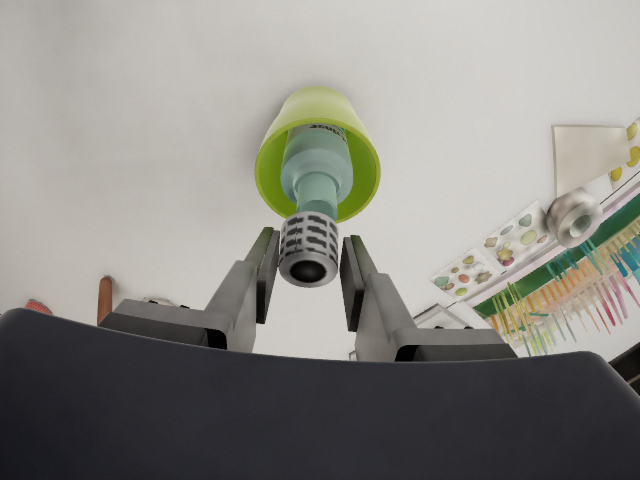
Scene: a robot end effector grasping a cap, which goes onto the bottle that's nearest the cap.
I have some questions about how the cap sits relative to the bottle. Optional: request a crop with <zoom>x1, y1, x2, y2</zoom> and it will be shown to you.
<zoom>270, 180, 380, 290</zoom>
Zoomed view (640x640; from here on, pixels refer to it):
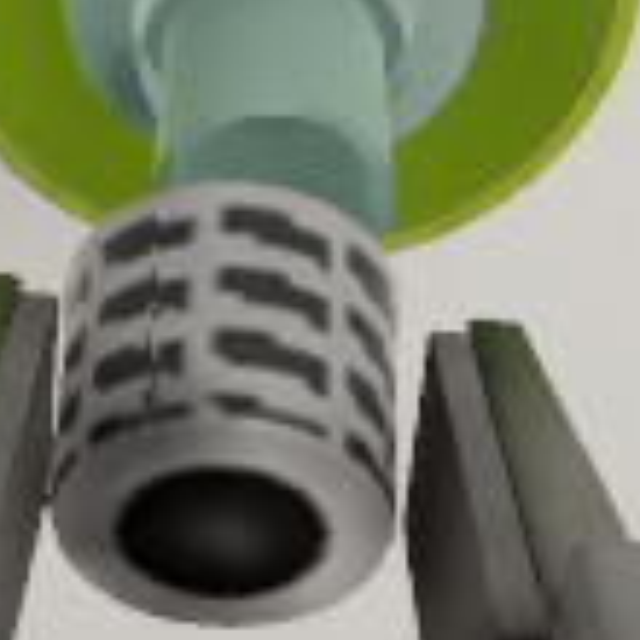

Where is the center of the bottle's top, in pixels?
[273, 200]

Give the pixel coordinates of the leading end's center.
[232, 308]

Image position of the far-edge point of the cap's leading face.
[231, 420]

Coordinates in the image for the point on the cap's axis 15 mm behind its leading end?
[225, 449]

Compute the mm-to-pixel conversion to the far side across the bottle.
9.6

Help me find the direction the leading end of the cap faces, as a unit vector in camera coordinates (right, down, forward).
[0.02, -0.72, 0.69]

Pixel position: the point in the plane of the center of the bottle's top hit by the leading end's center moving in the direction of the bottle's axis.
[234, 244]

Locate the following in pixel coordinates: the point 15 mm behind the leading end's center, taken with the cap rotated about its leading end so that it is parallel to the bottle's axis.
[228, 439]

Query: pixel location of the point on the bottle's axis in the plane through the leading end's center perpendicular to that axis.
[273, 263]

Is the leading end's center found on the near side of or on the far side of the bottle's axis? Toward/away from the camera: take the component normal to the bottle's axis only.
Far side

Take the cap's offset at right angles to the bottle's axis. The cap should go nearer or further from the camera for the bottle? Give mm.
Nearer, 5 mm.

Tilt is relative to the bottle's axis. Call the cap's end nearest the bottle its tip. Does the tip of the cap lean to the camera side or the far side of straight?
It leans to the camera side, by 5°.

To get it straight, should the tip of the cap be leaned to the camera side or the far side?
Lean it 5° to the far side.
